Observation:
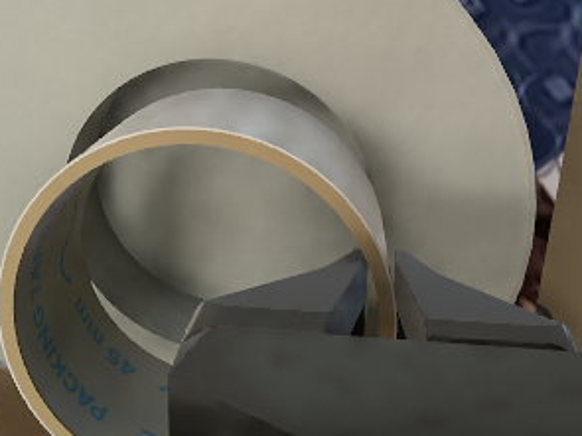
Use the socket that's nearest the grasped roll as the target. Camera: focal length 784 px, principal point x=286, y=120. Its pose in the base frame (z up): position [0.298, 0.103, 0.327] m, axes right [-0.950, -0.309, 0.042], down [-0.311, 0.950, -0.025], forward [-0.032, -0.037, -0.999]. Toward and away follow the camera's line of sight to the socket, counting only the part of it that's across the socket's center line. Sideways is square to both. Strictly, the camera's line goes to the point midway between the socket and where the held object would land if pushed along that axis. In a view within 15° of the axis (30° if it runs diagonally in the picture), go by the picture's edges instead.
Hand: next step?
Swing the grasped roll's back end 5° away from the camera, pivoting on its leading end. Shift the grasped roll 5.0 mm left and 4.3 mm towards the camera. Then push it straight in.
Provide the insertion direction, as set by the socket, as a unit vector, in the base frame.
[-0.03, -0.34, -0.94]
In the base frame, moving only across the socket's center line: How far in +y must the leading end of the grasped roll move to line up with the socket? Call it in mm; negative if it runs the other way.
-4.4
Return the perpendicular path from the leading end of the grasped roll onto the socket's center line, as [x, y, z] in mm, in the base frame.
[4.6, -4.4, 1.4]
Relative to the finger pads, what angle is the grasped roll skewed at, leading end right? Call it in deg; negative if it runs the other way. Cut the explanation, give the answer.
-4
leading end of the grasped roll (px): x=224, y=244
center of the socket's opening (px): x=217, y=213
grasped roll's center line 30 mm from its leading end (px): x=205, y=293
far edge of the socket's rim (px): x=165, y=339
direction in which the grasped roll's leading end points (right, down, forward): [0.06, -0.21, 0.98]
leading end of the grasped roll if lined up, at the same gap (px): x=212, y=223
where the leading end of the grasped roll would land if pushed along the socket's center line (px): x=228, y=234
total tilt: 5°
